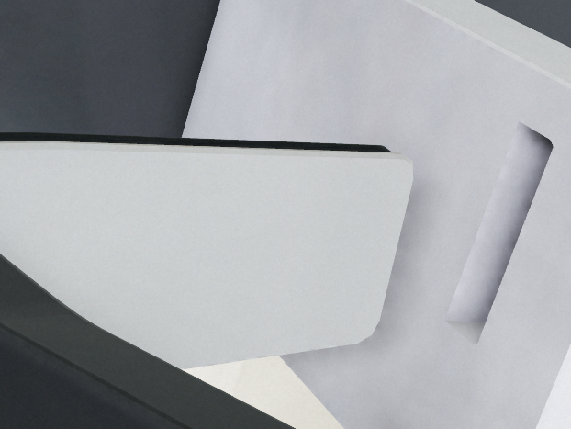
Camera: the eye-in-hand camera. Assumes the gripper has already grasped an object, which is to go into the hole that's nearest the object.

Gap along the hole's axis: 15.1 mm
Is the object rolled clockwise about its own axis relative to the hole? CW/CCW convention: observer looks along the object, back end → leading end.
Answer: No
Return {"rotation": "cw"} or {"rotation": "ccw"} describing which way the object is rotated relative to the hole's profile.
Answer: {"rotation": "ccw"}
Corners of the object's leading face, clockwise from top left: [399, 158], [424, 168], [377, 338], [354, 325]
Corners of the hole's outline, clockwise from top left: [519, 121], [555, 142], [476, 347], [444, 320]
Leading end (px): [388, 249]
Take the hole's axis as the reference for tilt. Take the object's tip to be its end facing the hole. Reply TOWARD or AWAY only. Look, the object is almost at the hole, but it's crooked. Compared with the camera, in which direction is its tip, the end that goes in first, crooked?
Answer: AWAY
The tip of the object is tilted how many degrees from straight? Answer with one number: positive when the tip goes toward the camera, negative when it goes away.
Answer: -13°
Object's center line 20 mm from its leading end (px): [271, 254]
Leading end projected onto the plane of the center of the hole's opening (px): [485, 258]
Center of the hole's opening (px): [497, 235]
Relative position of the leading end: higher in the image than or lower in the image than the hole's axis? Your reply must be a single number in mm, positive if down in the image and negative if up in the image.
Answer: 3.1
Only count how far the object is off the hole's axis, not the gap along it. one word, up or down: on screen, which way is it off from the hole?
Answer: down
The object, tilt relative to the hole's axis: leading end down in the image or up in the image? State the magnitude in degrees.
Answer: Up, 5°
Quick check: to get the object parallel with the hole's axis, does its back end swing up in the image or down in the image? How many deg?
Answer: Up, 5°
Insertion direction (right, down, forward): [0.91, 0.09, 0.40]
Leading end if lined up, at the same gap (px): [399, 225]
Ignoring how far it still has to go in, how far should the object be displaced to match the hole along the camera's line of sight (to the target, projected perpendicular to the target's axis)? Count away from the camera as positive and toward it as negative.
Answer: -1.8 mm
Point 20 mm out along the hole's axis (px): [366, 222]
